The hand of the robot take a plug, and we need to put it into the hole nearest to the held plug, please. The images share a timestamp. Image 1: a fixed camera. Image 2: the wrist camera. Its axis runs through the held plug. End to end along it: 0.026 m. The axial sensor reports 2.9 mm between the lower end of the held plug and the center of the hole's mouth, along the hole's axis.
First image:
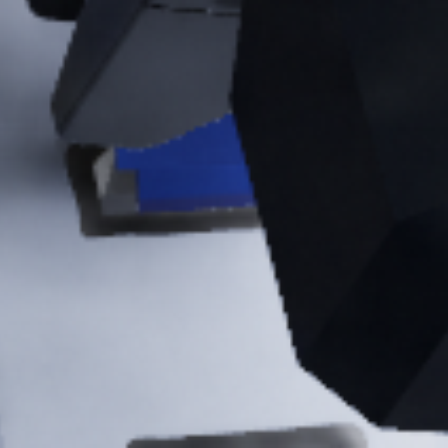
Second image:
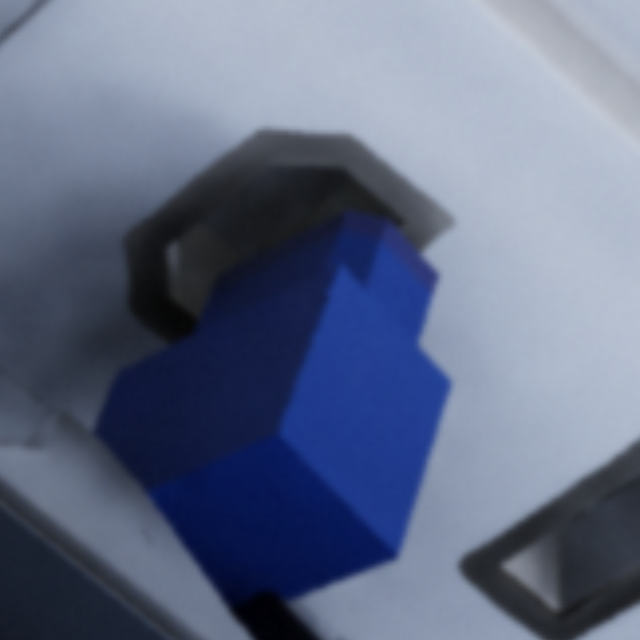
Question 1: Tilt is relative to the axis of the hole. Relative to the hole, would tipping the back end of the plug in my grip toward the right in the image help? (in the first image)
Yes

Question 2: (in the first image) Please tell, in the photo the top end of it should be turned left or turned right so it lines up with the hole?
right

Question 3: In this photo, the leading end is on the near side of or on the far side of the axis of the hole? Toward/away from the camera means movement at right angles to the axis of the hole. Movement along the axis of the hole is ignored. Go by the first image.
Near side

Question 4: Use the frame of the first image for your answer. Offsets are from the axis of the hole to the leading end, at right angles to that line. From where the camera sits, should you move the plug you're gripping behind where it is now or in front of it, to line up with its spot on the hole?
Behind
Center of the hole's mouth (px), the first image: (183, 169)
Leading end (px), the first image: (217, 175)
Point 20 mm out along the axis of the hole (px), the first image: (217, 55)
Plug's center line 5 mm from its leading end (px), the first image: (217, 146)
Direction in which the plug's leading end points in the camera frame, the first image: [-0.01, 0.65, 0.76]
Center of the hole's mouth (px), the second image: (267, 248)
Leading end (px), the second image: (316, 279)
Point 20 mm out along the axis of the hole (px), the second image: (237, 427)
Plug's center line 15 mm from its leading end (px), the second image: (264, 424)
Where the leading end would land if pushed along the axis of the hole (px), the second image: (320, 255)
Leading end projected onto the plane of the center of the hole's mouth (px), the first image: (212, 192)

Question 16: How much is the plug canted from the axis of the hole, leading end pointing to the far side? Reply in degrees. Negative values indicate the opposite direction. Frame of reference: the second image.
-5.8

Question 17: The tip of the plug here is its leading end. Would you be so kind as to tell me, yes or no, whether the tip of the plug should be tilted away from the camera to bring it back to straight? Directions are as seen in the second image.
Yes
